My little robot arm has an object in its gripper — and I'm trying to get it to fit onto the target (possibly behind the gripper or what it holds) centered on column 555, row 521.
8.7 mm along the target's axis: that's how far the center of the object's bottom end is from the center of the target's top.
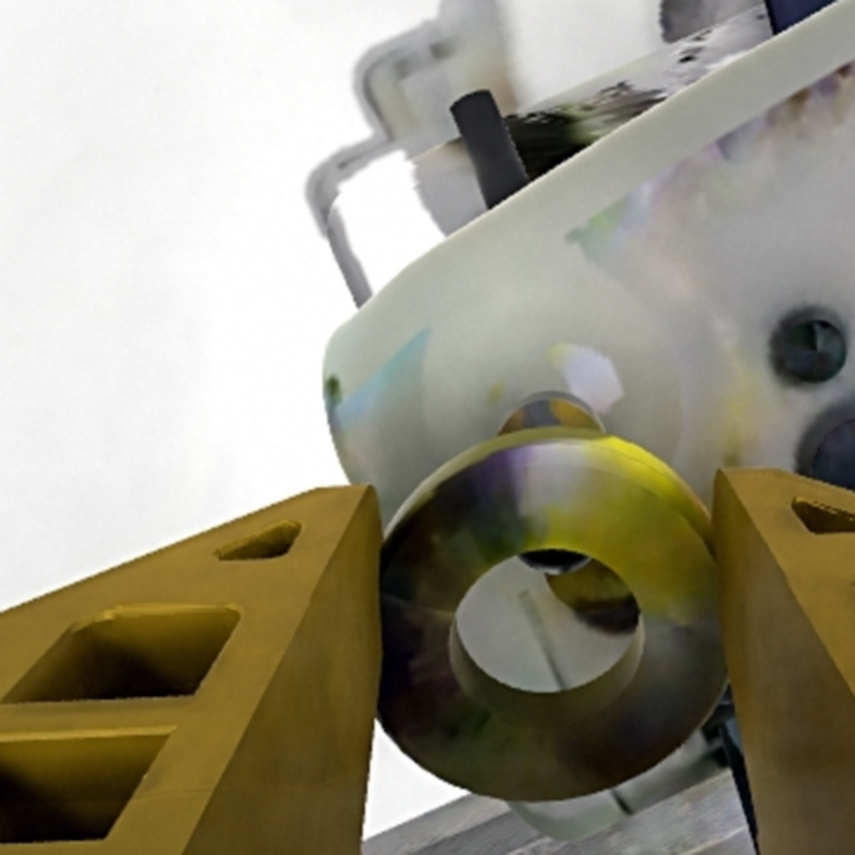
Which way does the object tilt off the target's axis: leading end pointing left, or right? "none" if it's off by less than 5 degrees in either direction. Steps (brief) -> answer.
Leading end at (543, 604)
10 mm back along its center line: (544, 671)
If it were straight, that would be at (542, 649)
The difference has a component of 1.4 px right
At about 11.56 px/mm, that's 1.4 / 11.56 = 0.1 mm
Its back end leans asin(0.1 / 10) = 1° that way, so its leading end points left
Answer: none
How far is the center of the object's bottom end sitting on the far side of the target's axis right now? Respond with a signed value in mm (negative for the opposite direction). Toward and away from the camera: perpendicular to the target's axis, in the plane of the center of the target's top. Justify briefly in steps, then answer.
Leading end at (543, 604), target at (555, 521)
Gap along the axis ≈ 8.7 mm
Pushed straight on, it lands at (543, 572)
Its miss has a component of 51.5 px away from the camera
Scale that way ≈ 9.62 px/mm
Offset = 51.5 / 9.62 = 5.4 mm
Answer: +5.4
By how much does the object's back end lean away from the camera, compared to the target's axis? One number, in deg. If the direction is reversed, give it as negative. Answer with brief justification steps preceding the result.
If it were straight, the object would be seen about 21° from end-on
It's seen about 32° from end-on
Its back end leans 32 - 21 = 11° away from the camera, so its leading end points towards the camera
Answer: +11
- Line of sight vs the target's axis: 17 degrees
